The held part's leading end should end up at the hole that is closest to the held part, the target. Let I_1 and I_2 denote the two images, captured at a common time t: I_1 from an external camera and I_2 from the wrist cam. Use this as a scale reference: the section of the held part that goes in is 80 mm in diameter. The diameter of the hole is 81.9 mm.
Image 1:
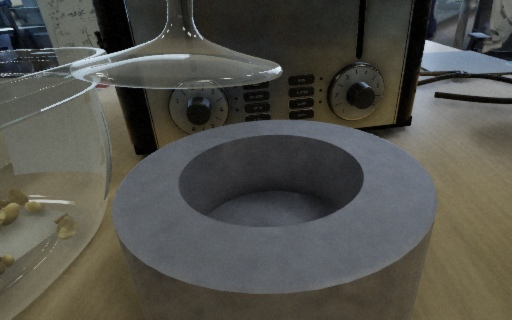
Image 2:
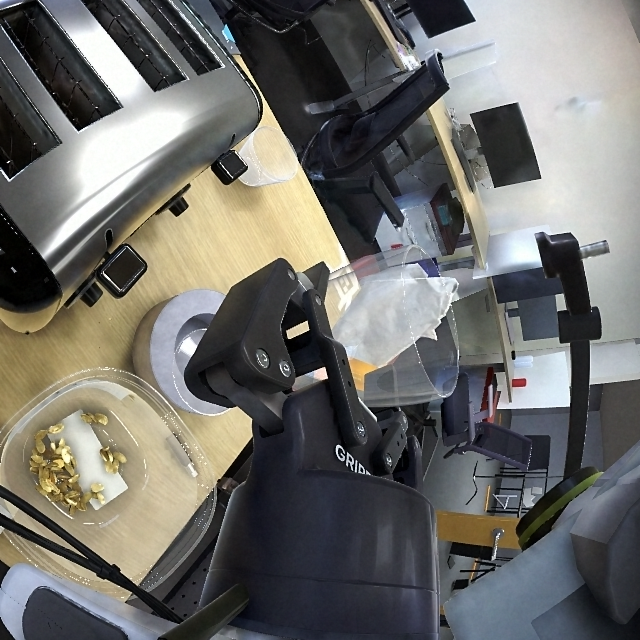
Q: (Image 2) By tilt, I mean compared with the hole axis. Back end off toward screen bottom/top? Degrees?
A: Toward screen top, 7°
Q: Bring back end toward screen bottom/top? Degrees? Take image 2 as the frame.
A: Toward screen bottom, 7°
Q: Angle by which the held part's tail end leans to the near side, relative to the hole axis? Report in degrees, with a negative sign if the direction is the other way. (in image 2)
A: -1
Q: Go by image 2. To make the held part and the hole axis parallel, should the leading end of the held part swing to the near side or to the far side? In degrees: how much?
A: far side, 1 degree
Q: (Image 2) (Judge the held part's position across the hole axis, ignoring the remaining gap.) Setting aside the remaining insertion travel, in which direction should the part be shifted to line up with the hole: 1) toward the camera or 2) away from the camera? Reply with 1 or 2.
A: 2
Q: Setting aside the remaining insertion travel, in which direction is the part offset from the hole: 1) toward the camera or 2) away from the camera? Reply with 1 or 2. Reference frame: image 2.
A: 1
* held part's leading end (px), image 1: (183, 71)
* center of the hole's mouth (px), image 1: (269, 169)
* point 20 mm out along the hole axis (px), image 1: (267, 128)
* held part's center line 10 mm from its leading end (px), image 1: (181, 44)
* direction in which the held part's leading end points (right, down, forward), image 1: [-0.03, 0.92, 0.39]
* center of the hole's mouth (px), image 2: (208, 351)
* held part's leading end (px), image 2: (210, 372)
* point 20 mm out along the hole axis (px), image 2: (218, 350)
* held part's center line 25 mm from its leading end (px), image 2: (226, 369)
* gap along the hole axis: 45.3 mm
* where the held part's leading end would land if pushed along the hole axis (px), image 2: (188, 371)
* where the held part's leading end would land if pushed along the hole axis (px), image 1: (199, 169)
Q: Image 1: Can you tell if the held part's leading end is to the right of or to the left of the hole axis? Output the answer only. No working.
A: left
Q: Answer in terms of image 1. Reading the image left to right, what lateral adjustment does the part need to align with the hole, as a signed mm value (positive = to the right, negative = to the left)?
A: +32.0 mm
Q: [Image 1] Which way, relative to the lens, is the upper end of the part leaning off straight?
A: Away from the lens
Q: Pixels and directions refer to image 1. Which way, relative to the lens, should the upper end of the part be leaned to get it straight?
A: Toward the lens
